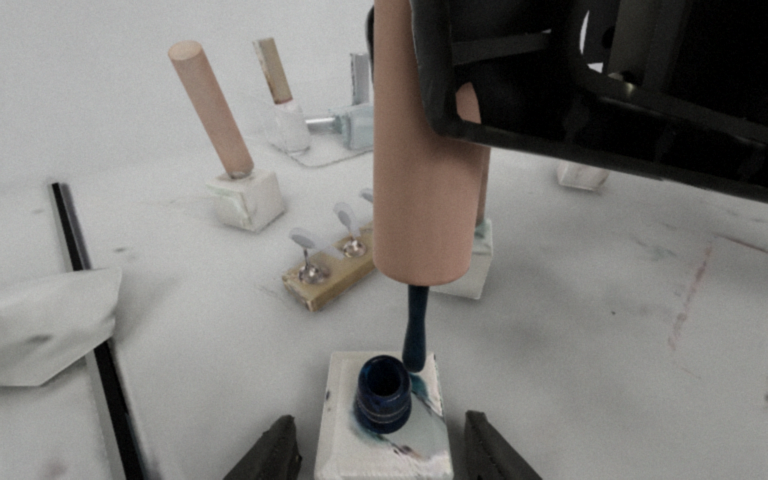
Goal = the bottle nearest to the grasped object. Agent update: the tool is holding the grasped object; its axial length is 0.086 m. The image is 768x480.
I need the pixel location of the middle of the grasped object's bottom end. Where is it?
(413, 367)
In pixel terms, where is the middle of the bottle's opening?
(383, 377)
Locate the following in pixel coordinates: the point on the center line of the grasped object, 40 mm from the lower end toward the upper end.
(426, 166)
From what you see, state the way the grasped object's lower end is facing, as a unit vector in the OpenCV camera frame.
[0.00, 0.90, 0.44]
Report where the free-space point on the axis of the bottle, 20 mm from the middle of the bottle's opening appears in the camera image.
(384, 320)
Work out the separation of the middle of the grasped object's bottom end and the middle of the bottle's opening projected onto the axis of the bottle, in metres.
0.0065 m
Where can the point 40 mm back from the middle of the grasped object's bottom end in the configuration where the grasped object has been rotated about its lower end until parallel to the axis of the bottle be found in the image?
(436, 190)
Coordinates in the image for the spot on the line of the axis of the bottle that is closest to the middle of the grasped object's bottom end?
(384, 361)
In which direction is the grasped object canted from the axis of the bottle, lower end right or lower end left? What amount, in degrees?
right, 1.3°
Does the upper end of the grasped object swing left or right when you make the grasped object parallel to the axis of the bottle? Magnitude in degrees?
right, 1.3°
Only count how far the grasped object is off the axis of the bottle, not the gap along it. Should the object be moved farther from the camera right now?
Yes
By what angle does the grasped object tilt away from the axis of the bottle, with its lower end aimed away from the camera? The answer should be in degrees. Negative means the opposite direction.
-12.3
